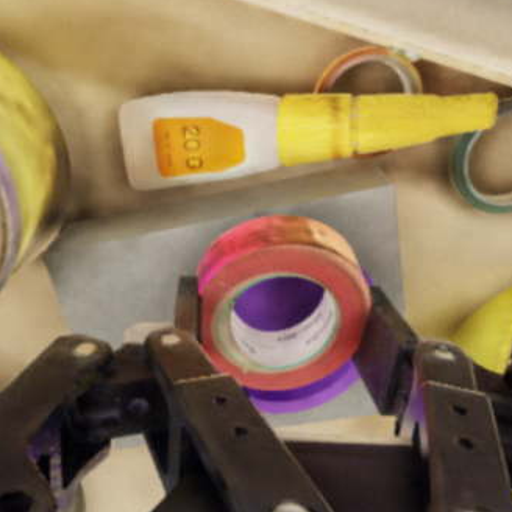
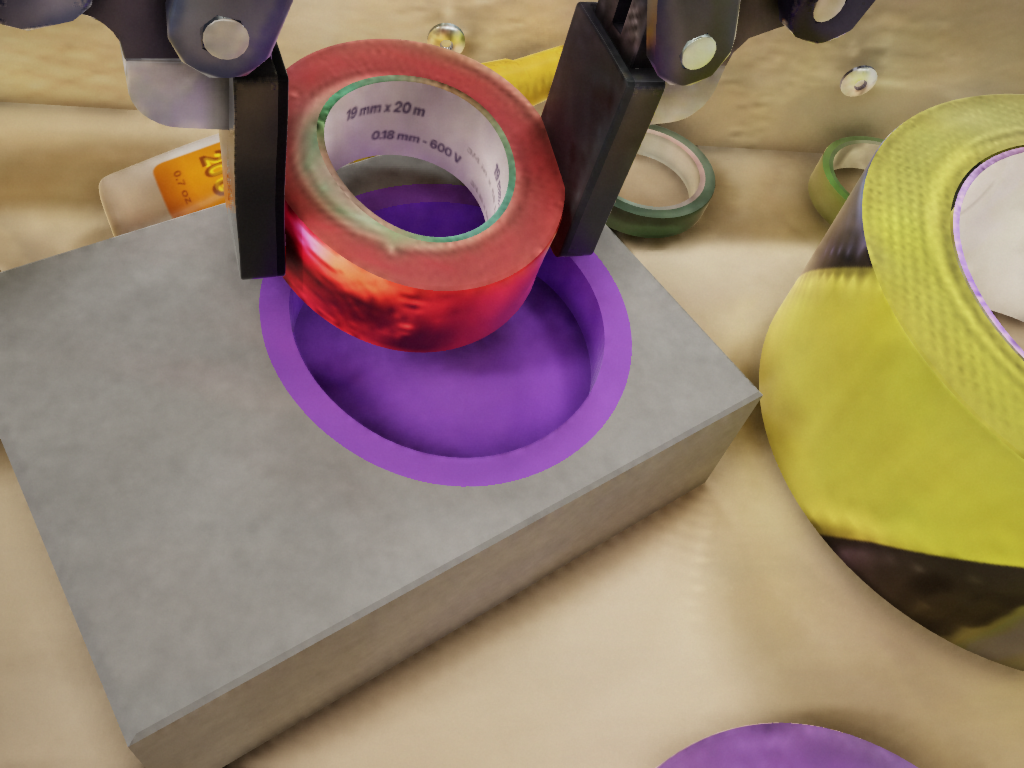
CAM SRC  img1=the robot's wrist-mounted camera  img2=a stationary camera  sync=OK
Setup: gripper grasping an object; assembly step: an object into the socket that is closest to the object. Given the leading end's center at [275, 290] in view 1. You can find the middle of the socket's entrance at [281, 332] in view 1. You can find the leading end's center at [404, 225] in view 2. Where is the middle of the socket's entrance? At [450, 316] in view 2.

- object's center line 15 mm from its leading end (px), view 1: [280, 319]
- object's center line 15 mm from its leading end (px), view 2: [418, 169]
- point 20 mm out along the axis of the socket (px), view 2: [461, 234]
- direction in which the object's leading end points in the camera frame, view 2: [-0.26, 0.46, 0.85]
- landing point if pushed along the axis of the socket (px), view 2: [402, 246]
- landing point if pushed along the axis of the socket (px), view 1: [274, 283]

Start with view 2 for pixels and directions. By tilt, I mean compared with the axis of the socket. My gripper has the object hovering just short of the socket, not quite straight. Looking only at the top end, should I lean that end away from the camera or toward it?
Away from the camera.

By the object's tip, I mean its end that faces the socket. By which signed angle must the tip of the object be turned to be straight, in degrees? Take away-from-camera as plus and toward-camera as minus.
-7°

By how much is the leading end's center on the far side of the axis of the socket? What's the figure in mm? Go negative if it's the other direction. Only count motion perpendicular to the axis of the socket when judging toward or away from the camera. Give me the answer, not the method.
15.2

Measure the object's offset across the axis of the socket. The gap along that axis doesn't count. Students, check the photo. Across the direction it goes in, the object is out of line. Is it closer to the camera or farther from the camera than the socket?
Farther

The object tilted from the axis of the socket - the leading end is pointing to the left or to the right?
left

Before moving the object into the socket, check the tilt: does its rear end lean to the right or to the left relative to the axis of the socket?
right
